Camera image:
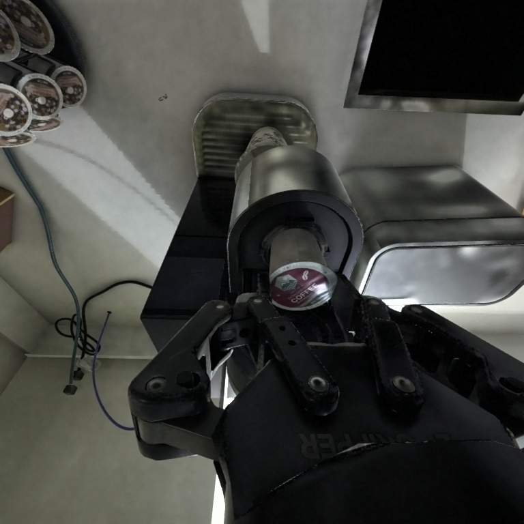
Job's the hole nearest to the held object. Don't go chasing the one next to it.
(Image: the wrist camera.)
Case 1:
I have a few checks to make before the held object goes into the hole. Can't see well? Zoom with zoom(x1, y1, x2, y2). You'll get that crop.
zoom(220, 160, 370, 310)
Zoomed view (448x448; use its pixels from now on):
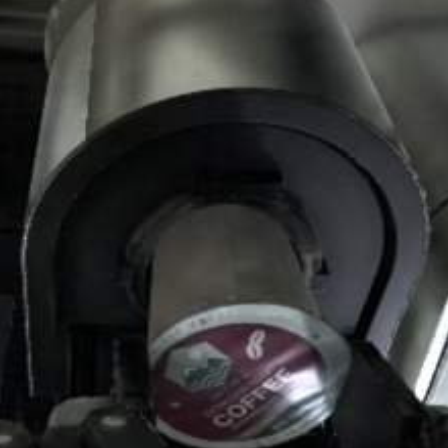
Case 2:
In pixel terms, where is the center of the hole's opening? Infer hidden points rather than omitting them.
(223, 281)
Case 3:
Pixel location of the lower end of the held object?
(221, 259)
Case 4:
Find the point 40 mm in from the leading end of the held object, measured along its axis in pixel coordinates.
(239, 369)
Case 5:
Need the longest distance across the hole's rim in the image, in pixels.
159 px
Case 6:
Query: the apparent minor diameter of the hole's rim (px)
116 px
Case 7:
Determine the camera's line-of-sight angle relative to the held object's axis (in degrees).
40 deg
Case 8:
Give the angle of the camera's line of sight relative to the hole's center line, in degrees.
43 deg
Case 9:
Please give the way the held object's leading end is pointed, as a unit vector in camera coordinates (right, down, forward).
[-0.01, -0.68, 0.74]
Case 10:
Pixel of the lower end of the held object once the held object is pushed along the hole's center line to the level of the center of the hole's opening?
(219, 243)
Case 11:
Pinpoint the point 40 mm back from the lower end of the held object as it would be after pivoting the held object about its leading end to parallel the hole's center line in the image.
(236, 372)
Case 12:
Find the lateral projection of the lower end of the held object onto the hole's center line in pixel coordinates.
(225, 296)
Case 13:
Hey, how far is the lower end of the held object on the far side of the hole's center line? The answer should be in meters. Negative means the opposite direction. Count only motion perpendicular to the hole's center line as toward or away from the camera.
-0.0141
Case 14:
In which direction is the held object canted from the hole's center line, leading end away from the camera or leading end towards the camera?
Away
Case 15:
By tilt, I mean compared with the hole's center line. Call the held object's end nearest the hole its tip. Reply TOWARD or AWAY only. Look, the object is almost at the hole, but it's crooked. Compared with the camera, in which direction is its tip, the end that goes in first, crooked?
AWAY
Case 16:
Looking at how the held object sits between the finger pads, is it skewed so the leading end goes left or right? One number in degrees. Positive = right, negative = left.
0
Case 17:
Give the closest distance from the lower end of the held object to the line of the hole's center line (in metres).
0.0141 m
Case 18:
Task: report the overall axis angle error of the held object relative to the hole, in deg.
2 deg
